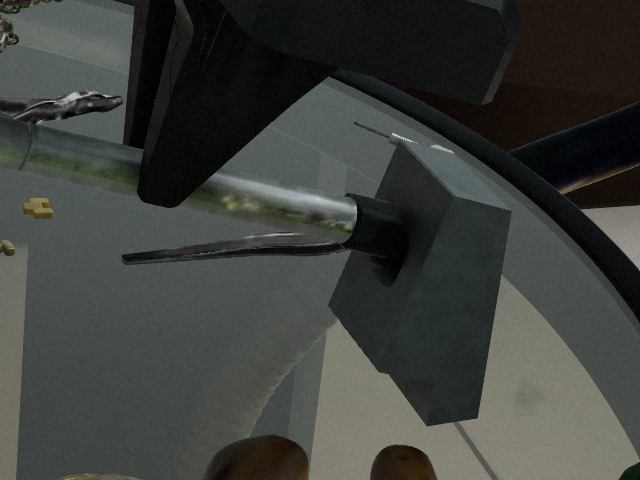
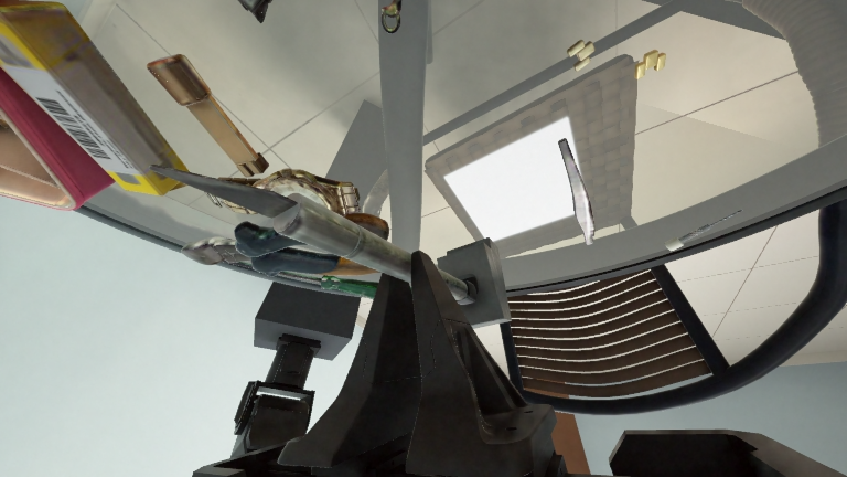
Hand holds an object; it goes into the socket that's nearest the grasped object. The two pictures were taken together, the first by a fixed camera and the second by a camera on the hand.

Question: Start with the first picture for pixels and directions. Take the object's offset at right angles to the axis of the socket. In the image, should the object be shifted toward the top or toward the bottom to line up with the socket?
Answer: Toward the bottom

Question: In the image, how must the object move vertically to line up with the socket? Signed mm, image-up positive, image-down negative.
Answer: -6.1 mm

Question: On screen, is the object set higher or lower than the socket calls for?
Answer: higher

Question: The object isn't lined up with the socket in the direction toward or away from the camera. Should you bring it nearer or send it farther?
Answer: Farther
